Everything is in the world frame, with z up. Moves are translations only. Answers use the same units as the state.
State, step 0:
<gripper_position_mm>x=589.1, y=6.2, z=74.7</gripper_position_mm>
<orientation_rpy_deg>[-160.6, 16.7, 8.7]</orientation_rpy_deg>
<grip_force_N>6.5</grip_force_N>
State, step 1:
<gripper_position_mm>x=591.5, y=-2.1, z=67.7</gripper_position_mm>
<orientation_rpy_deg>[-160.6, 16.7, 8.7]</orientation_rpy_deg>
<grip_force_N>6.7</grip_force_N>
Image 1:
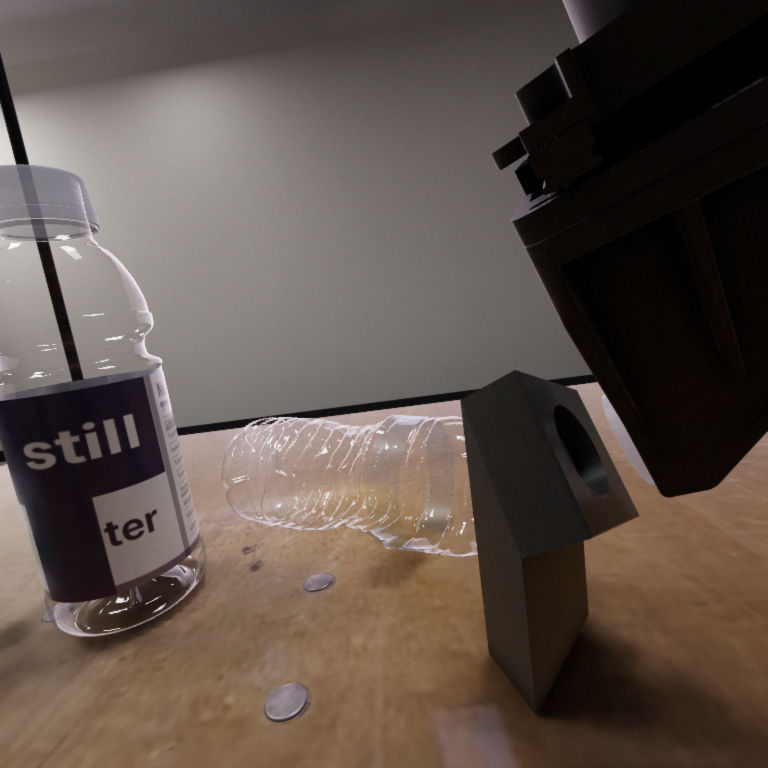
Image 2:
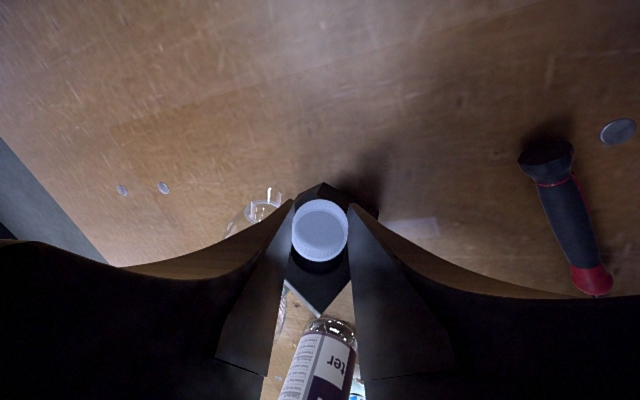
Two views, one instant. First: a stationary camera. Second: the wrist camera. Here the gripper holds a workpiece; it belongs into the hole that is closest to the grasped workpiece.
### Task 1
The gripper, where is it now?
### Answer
x=591.5, y=-2.1, z=67.7
